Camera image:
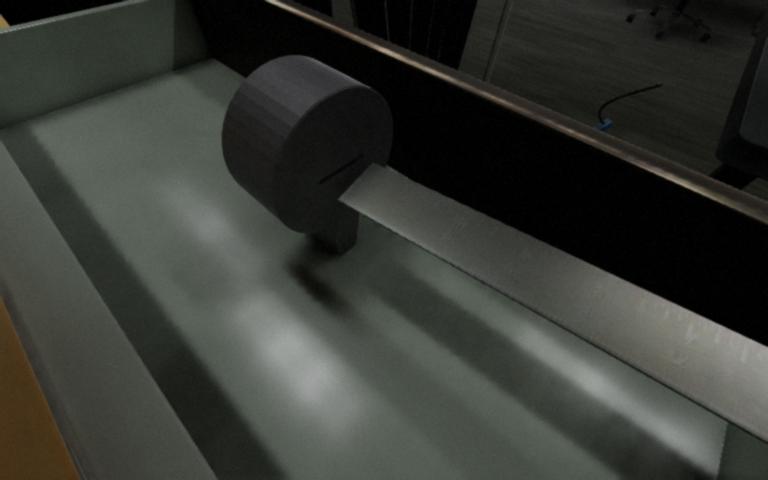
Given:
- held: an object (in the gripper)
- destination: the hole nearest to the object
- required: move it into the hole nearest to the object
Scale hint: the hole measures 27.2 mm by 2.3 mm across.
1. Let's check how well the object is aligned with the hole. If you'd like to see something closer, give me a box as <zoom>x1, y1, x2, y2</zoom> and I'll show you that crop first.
<zoom>270, 80, 570, 380</zoom>
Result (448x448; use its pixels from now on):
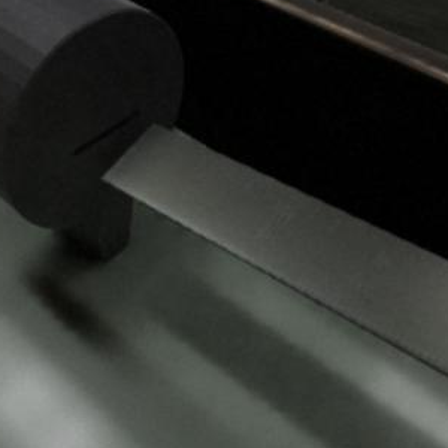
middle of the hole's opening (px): [107, 132]
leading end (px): [128, 150]
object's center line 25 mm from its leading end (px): [194, 184]
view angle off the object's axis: 57°
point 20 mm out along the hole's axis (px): [154, 164]
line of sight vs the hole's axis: 54°
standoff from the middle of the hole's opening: 9 mm
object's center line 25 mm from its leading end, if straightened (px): [189, 193]
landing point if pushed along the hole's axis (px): [108, 137]
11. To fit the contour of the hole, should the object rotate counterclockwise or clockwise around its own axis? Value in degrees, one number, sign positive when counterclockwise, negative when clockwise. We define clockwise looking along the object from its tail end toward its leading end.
-11
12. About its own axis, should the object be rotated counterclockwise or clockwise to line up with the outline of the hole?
clockwise
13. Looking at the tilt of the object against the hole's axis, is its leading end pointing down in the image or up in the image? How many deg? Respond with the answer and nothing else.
6° down
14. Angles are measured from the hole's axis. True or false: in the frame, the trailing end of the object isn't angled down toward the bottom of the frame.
True
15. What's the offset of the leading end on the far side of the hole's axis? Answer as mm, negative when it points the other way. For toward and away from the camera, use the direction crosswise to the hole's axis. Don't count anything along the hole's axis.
2
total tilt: 6°
